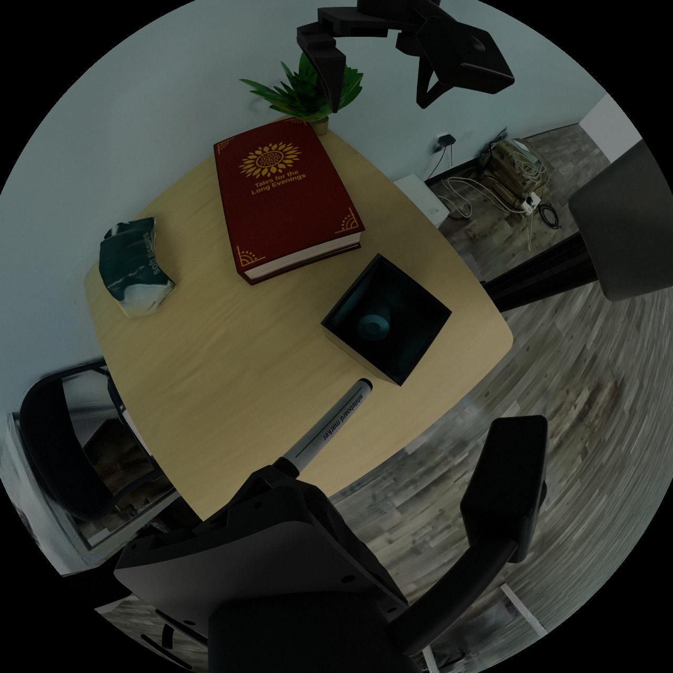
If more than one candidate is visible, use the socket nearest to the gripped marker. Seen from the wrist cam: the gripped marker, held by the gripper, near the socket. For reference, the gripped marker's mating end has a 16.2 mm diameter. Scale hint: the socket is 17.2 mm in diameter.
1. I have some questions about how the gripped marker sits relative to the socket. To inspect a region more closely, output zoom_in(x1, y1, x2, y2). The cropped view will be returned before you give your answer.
zoom_in(300, 240, 500, 440)
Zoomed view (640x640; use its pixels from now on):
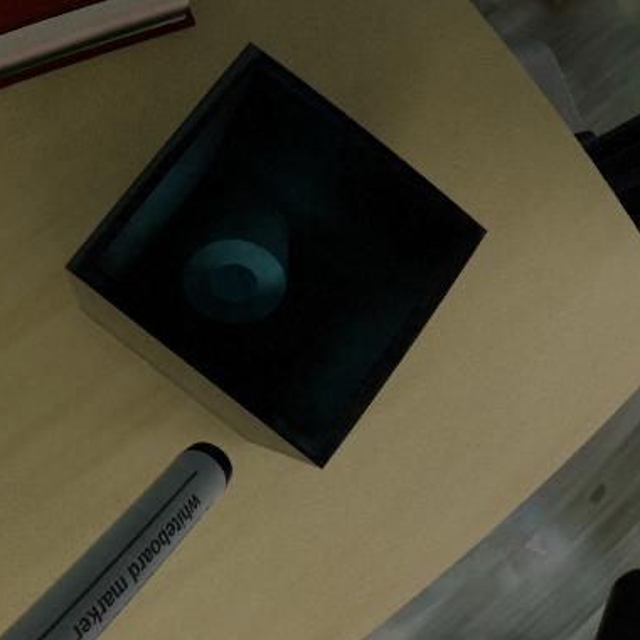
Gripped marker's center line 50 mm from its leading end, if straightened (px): (185, 612)
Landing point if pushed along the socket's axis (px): (238, 277)
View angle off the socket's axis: 36°
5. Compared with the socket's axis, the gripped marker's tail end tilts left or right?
Left
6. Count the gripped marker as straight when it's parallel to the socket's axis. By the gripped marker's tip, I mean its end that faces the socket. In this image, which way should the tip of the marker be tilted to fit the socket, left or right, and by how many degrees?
Left, 22 degrees
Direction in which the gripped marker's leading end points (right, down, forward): [0.55, -0.39, 0.74]
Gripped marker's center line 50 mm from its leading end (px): (112, 571)
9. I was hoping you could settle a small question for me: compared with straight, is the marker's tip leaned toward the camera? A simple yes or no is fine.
No
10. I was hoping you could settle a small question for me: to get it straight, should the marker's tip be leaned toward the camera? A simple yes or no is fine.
Yes
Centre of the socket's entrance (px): (234, 283)
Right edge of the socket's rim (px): (257, 286)
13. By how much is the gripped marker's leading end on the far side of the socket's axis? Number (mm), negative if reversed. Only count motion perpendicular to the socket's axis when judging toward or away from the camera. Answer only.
-2.7
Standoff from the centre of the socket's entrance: 90.7 mm
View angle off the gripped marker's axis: 45°
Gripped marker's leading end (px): (211, 462)
